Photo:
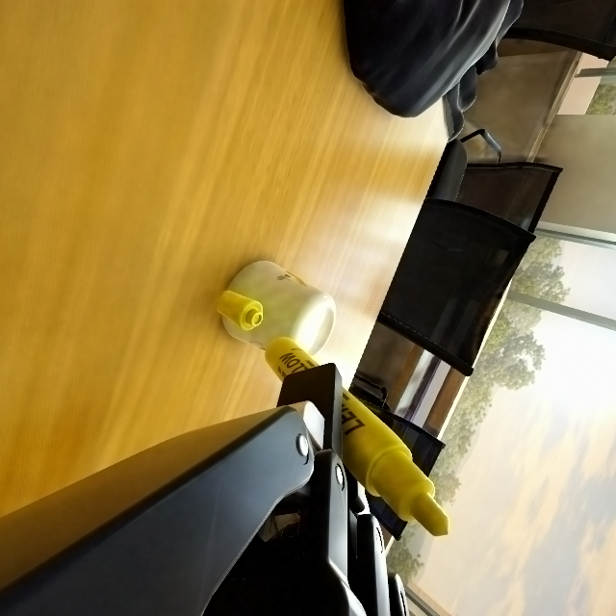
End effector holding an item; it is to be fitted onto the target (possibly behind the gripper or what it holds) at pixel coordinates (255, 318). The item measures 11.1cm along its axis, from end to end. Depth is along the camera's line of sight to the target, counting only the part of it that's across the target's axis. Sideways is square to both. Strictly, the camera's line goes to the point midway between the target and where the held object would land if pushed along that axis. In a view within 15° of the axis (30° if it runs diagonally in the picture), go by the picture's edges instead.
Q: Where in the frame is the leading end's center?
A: [280, 352]
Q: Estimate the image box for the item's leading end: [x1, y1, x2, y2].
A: [264, 336, 296, 368]
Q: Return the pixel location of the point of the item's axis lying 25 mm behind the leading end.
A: [297, 370]
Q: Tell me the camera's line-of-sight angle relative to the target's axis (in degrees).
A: 50°
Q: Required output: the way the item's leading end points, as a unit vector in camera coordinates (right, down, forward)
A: [-0.40, -0.22, 0.89]
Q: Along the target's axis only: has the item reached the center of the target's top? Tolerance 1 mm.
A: no
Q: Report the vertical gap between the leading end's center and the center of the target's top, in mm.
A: 24.9 mm
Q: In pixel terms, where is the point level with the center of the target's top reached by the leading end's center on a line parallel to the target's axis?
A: [249, 333]
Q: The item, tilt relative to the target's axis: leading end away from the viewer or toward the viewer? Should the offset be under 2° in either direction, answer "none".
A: away
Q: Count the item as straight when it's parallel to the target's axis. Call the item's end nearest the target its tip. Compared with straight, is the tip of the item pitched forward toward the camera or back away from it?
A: The tip is pitched back away from the camera.
